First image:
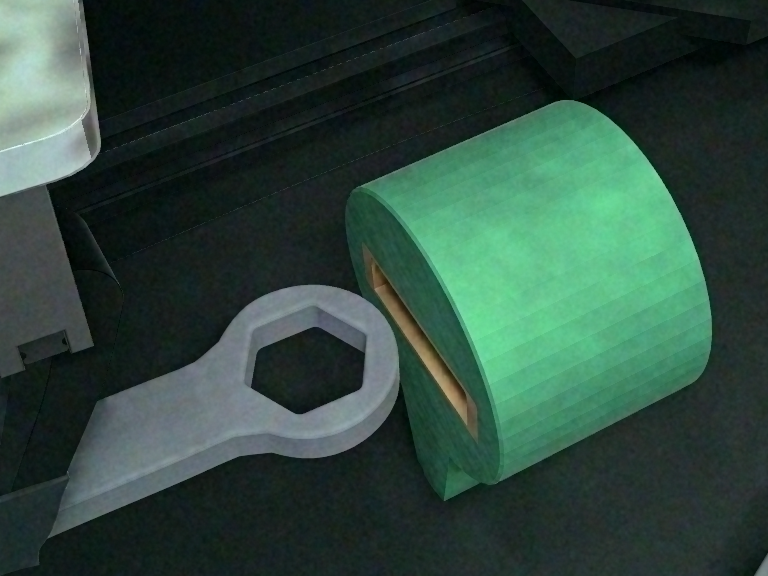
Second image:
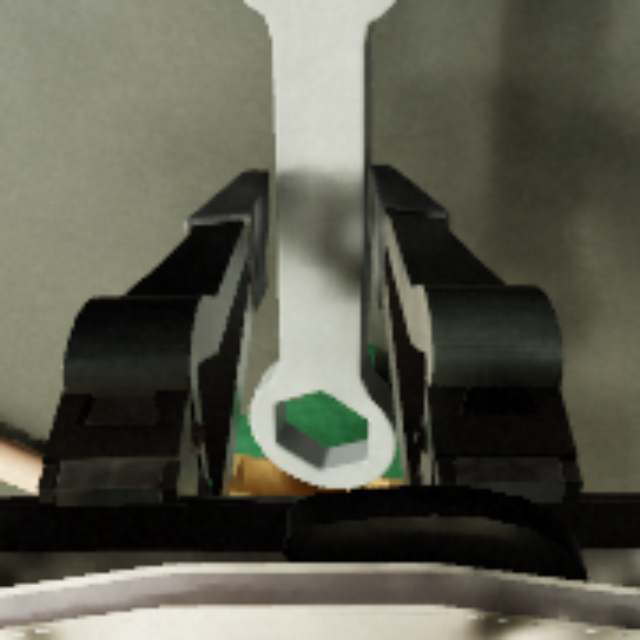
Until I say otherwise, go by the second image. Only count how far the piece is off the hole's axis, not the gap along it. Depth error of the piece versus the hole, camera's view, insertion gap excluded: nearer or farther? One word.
nearer
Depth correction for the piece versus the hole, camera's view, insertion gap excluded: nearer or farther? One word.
farther
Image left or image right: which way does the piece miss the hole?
Image right
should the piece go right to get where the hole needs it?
no
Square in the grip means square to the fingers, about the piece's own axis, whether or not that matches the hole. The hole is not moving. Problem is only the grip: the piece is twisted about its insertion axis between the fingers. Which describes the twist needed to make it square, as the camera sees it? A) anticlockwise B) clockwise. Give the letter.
A
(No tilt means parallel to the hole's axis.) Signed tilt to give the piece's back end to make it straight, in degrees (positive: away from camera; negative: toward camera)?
+2°
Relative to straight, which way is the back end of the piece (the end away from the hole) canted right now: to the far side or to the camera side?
Camera side
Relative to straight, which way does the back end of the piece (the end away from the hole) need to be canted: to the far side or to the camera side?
Far side
